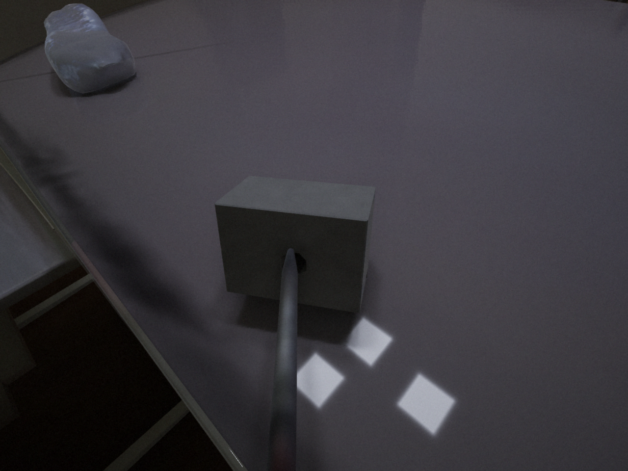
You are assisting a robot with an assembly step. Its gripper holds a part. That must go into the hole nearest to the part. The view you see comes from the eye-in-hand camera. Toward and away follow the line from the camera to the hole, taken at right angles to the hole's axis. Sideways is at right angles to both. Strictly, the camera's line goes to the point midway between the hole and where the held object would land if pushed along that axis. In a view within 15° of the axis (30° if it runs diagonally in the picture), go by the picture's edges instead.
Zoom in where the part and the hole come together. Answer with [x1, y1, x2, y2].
[220, 200, 320, 300]
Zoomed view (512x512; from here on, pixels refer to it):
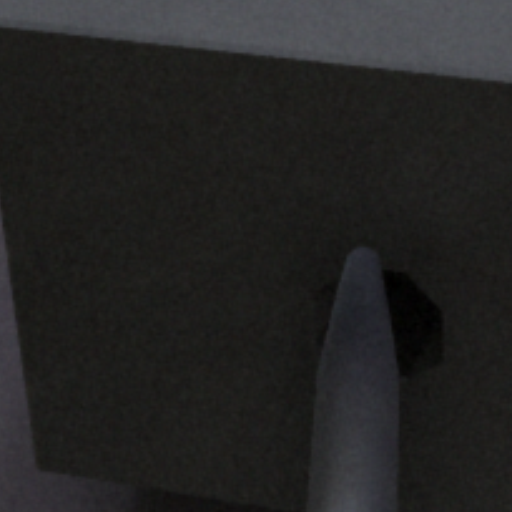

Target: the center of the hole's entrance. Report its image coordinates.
(378, 327)

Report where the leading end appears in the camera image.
(363, 258)

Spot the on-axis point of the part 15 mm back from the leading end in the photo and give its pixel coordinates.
(359, 363)

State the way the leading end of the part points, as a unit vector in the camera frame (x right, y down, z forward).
[-0.04, -0.49, 0.87]

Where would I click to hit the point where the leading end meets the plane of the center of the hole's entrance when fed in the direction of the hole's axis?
(376, 235)

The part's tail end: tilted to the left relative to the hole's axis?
No

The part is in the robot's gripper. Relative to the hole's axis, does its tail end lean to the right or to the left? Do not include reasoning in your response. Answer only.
Right

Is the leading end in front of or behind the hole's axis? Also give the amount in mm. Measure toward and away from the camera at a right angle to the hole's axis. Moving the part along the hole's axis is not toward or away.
8.5 mm in front

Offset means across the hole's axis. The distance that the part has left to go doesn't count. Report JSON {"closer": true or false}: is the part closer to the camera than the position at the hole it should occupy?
{"closer": true}

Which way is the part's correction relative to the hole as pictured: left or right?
Right

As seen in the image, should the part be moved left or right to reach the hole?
Right

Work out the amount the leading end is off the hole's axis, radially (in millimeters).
9.4
